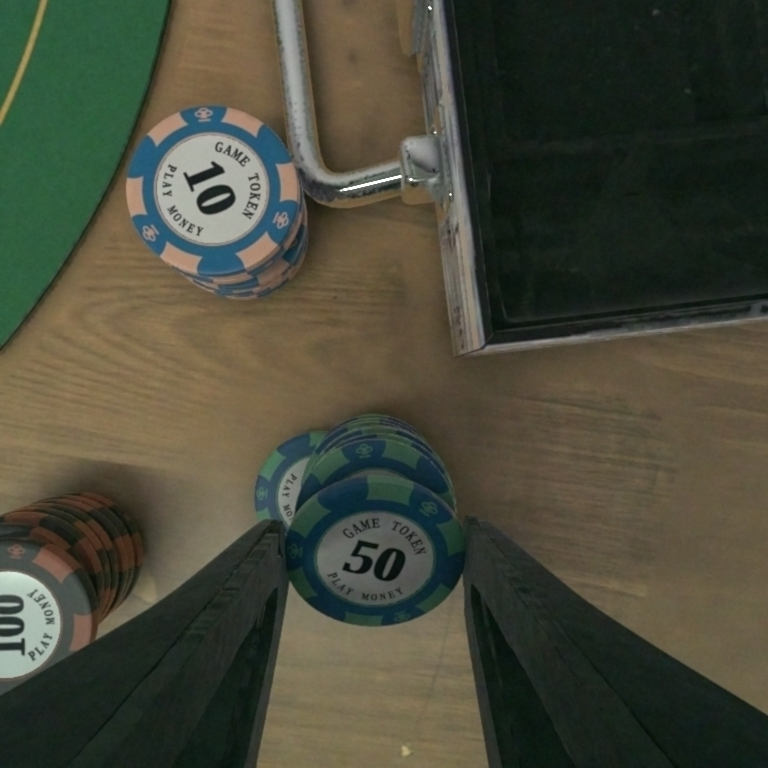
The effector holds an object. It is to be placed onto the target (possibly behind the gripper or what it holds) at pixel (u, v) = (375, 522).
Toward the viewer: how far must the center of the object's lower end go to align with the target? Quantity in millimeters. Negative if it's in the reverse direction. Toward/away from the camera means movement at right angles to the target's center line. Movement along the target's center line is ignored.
3.8

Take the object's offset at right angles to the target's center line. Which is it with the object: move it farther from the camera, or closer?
Move it closer to the camera, 3.8 mm.

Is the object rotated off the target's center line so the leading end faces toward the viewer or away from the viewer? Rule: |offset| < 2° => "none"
Toward

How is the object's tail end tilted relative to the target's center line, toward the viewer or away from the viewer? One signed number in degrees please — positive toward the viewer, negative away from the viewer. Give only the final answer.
-20
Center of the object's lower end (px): (375, 550)
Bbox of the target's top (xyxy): [292, 440, 457, 604]
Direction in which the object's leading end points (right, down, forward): [-0.02, -0.34, 0.94]
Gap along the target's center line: 7.2 mm
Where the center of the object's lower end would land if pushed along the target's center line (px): (375, 538)
